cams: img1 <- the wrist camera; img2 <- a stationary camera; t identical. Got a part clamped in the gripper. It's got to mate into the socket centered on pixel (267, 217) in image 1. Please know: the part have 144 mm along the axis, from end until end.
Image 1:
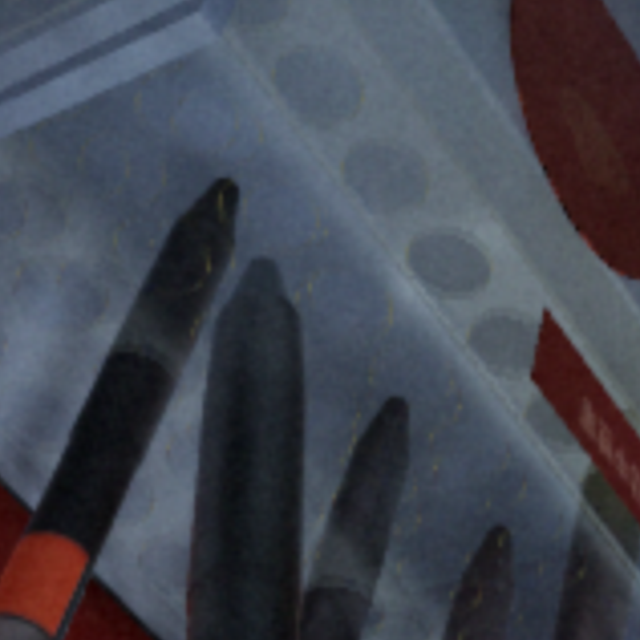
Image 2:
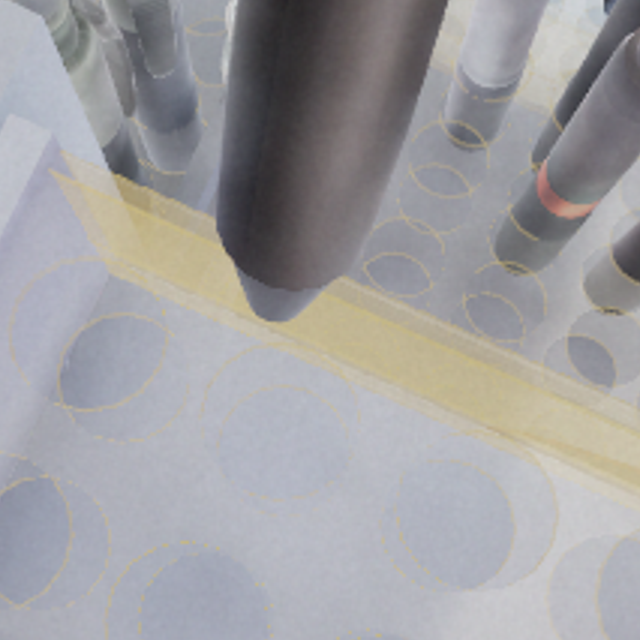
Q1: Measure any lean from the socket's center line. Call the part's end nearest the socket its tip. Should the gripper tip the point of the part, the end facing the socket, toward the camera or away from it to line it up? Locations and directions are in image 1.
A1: Toward the camera
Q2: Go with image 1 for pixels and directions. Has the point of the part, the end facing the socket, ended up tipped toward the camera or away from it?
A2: Away from it
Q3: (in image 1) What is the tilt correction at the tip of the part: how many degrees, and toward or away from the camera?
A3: 11° toward the camera
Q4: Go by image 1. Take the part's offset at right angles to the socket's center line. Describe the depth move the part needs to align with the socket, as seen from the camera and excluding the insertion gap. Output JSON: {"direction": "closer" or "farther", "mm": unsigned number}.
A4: {"direction": "farther", "mm": 6.4}
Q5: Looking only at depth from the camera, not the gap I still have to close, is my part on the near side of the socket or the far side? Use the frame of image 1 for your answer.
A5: It's on the near side.
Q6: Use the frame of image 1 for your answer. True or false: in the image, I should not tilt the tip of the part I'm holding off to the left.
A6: True
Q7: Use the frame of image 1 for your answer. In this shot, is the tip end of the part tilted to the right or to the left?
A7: It's tilted to the left.
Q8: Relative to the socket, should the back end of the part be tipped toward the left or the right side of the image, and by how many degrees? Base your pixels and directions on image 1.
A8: Toward the left side, 9 degrees
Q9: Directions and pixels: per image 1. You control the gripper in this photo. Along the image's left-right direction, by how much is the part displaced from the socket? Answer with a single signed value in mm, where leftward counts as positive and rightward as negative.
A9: -1.4 mm
